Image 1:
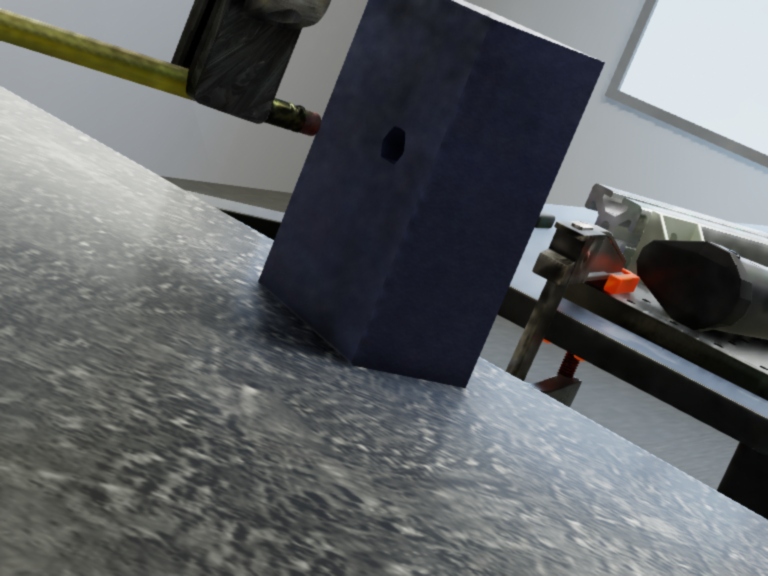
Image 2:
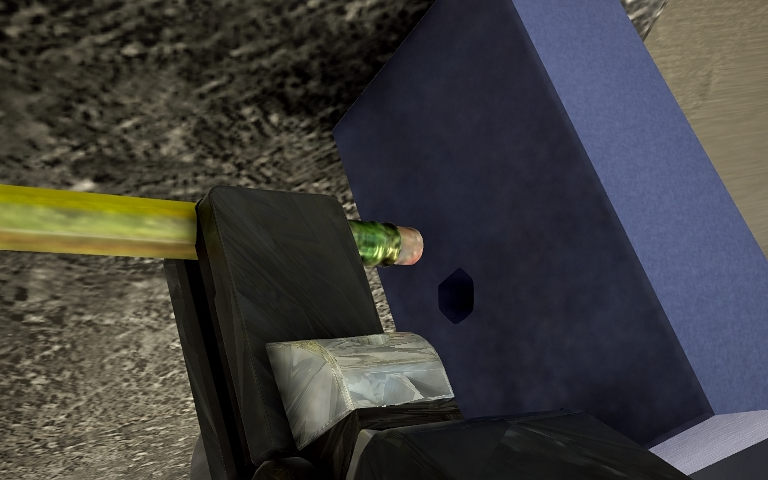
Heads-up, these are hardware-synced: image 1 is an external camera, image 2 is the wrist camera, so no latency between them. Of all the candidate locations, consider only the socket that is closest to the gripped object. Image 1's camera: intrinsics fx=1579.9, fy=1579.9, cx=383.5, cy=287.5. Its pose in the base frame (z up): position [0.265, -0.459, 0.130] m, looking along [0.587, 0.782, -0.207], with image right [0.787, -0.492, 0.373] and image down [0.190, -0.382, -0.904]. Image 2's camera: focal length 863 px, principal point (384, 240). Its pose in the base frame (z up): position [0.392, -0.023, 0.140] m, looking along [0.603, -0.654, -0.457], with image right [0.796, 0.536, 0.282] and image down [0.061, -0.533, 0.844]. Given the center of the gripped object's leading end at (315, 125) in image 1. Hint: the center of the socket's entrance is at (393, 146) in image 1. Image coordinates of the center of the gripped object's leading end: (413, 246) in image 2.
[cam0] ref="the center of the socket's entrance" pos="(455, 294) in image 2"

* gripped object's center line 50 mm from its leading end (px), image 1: (145, 71)
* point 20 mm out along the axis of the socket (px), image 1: (330, 127)
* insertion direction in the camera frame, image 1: [0.79, 0.19, 0.59]
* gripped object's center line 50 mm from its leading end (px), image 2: (119, 225)
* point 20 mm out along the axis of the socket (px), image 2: (368, 291)
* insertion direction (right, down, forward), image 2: [0.80, 0.06, 0.60]
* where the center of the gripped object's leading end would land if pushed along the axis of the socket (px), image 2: (488, 251)
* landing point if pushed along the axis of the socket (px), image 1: (368, 141)
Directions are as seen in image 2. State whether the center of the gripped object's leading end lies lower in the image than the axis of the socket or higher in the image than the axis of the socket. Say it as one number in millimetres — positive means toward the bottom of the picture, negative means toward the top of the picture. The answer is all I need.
-8
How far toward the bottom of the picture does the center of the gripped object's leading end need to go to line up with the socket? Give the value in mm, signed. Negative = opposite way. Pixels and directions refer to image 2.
8
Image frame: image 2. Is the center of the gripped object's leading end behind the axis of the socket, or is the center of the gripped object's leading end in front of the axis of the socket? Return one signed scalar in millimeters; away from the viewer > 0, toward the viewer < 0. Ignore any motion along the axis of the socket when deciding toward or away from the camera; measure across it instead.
-8
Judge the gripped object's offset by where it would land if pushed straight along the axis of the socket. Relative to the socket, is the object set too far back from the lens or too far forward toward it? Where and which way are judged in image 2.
Too far forward toward the lens, 8 mm.
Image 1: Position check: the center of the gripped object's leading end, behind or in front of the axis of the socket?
behind
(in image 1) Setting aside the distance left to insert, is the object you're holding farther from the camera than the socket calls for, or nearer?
Farther
